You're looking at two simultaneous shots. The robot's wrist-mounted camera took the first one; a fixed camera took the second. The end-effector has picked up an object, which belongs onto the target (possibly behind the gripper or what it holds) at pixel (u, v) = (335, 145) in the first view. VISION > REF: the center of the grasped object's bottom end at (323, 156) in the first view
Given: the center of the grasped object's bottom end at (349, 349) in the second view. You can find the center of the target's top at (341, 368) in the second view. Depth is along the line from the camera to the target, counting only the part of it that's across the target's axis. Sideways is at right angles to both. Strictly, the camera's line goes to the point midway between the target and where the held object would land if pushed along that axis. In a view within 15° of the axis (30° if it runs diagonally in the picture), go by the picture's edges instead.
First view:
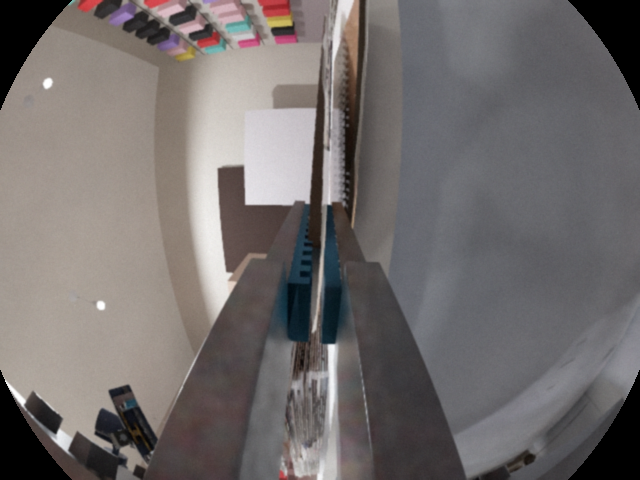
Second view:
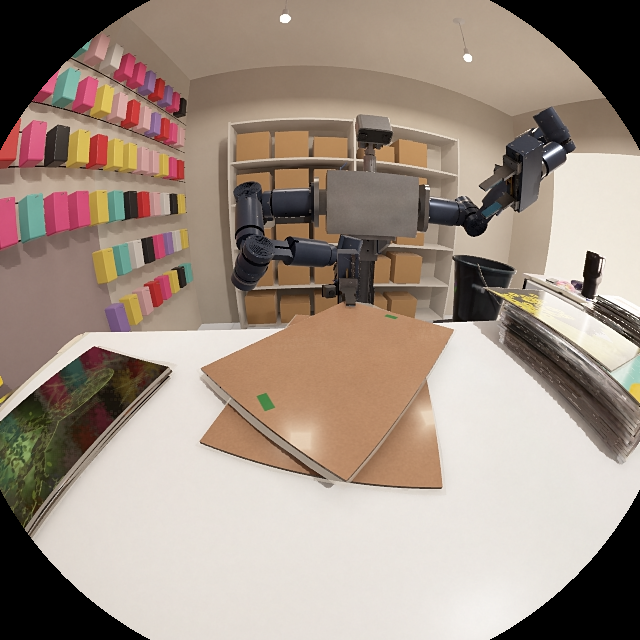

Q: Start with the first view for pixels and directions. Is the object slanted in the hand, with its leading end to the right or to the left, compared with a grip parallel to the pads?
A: Right

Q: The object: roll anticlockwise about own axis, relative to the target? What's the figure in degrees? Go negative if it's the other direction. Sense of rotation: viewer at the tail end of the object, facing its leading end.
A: -27

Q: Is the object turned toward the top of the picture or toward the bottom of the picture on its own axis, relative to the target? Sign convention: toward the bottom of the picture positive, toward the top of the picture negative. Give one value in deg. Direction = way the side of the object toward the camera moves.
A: 27

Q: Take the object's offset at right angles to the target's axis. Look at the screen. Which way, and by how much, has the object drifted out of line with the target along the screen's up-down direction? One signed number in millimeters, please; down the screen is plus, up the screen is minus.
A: +11 mm

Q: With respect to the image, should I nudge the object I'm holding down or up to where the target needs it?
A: up

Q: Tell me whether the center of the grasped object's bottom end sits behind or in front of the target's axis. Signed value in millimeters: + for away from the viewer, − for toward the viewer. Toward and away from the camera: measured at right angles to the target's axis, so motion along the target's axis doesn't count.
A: -23

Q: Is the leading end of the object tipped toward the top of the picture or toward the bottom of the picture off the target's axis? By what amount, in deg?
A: 1° down
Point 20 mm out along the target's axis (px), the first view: (315, 144)
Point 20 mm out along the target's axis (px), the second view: (342, 354)
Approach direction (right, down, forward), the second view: [0.00, 0.91, 0.41]
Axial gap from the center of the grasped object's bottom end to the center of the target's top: 12 mm
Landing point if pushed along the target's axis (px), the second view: (348, 357)
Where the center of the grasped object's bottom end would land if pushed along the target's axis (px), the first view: (335, 156)

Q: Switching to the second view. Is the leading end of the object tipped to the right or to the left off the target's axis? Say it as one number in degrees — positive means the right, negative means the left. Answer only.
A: 1
